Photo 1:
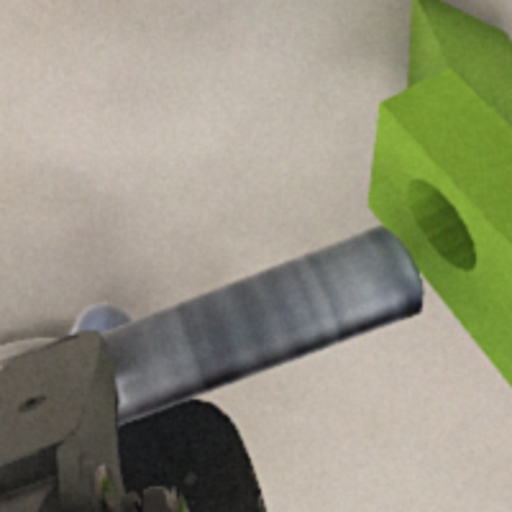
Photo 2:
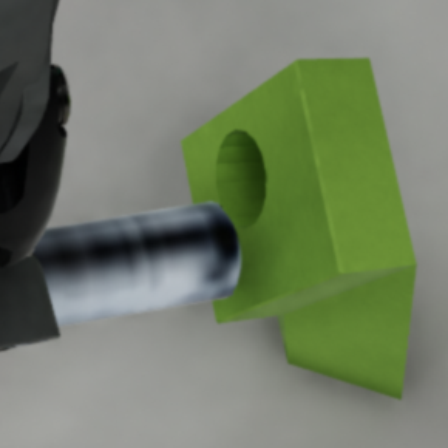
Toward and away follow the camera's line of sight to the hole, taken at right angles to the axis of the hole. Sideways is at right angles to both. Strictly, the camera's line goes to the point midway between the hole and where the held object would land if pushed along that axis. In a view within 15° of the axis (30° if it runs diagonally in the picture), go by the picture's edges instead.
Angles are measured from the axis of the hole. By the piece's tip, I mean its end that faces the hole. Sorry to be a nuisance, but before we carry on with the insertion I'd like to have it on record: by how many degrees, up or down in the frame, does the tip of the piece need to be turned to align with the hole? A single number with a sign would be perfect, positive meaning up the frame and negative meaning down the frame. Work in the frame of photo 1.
+8°

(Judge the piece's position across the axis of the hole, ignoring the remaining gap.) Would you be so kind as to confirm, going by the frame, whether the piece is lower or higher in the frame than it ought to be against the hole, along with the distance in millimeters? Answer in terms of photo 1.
Lower, 4 mm

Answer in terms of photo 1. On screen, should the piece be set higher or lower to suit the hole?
higher

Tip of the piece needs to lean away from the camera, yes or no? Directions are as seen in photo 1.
Yes

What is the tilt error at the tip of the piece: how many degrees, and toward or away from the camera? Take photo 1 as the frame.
4° toward the camera

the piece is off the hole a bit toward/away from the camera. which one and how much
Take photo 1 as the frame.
away, 13 mm

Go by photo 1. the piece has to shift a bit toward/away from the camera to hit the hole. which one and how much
toward, 13 mm

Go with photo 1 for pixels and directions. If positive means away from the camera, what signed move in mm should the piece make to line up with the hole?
-13 mm
